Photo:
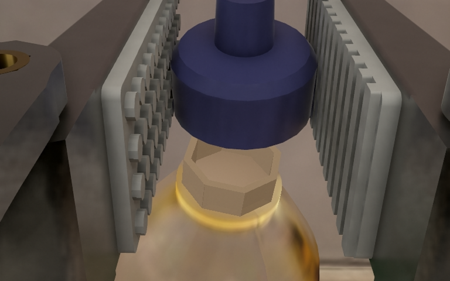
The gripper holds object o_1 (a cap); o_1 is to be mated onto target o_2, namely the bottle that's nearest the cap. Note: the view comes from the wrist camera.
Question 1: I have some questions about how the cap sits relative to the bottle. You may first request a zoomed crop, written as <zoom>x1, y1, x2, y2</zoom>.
<zoom>60, 0, 340, 280</zoom>
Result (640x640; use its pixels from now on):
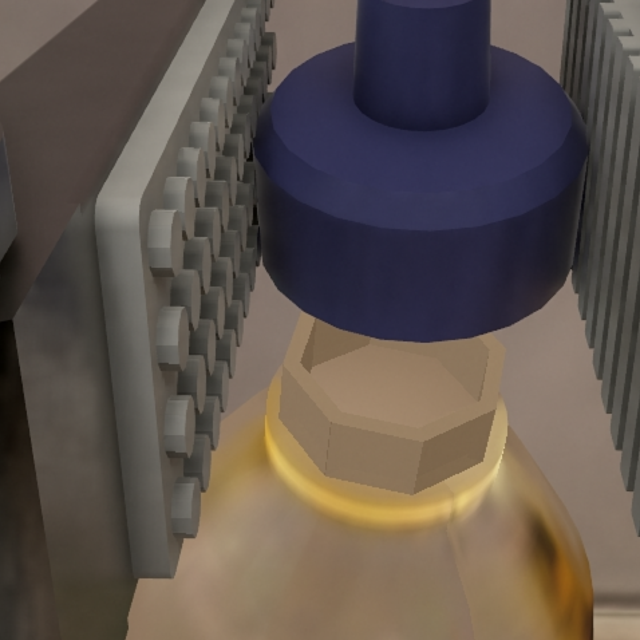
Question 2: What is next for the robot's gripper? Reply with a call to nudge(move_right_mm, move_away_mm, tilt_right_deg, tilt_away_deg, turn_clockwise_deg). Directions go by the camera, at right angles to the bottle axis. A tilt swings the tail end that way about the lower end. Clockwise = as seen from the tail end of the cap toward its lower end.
nudge(0.0, 0.1, 6, -1, 0)
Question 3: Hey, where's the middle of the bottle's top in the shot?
[397, 355]
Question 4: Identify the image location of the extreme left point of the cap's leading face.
[262, 225]
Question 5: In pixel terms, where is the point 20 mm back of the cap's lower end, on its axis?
[424, 5]
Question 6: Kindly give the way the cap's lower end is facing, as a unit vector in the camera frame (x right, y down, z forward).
[0.00, 0.75, 0.66]
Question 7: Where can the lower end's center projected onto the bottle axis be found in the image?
[416, 236]
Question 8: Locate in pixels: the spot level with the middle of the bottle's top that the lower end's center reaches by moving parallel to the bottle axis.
[397, 356]
